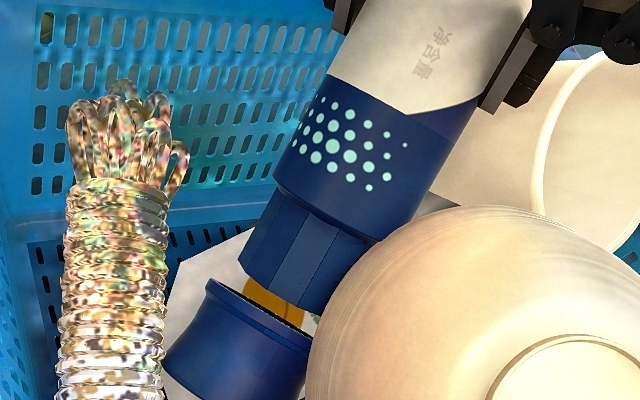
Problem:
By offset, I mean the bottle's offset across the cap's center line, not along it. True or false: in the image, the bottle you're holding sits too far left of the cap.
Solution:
False
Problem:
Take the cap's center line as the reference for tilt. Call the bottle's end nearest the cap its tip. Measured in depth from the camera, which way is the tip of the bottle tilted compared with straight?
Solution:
Away from the camera
